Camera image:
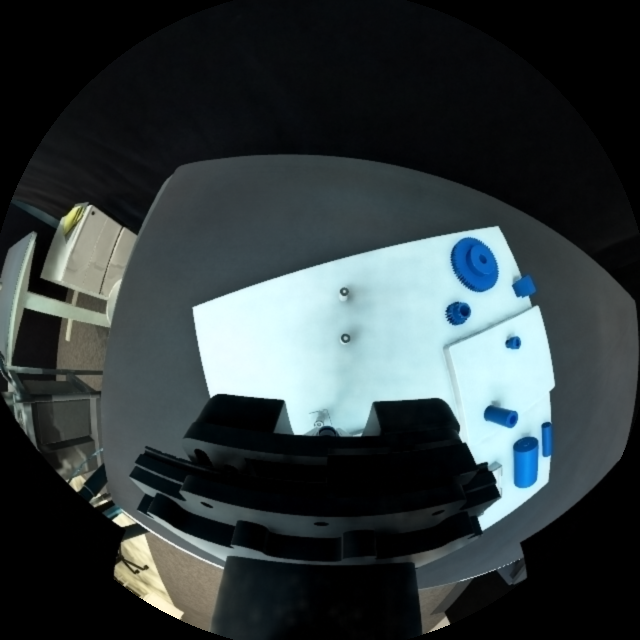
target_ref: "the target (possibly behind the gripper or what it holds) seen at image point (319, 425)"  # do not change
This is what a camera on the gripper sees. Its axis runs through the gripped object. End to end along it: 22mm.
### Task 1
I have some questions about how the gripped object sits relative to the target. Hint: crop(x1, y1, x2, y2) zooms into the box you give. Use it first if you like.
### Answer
crop(280, 400, 380, 500)
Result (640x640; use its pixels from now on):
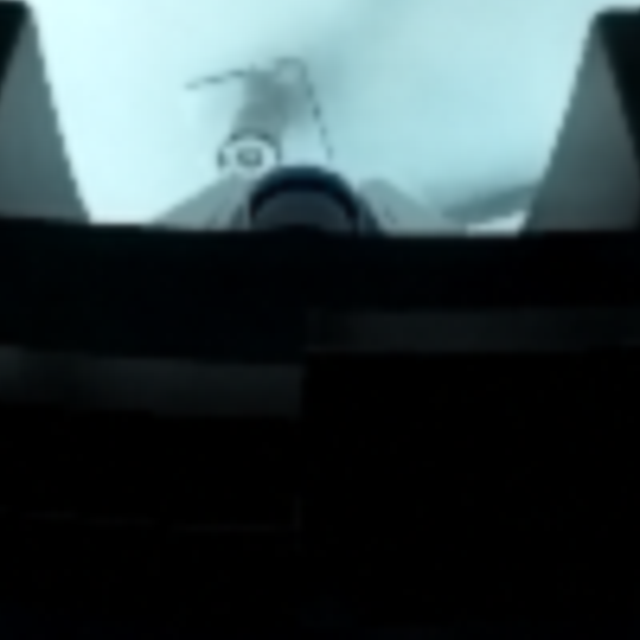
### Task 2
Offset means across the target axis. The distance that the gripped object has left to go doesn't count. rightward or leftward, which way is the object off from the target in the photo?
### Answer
rightward
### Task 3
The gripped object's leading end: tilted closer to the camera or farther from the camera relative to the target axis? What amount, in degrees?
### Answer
Unclear from this view: somewhere between 29 degrees closer and 18 degrees farther. A closer look or another angle would help.
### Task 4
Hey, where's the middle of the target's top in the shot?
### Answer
(249, 162)
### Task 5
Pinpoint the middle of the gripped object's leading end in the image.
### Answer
(302, 216)
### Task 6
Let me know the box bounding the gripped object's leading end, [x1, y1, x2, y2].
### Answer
[240, 162, 365, 268]
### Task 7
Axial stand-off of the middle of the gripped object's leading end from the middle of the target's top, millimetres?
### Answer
Unclear from this far: roughly 9 to 30 mm. A closer look would settle it.
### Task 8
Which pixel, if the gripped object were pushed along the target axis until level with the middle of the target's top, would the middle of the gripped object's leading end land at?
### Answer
(306, 166)
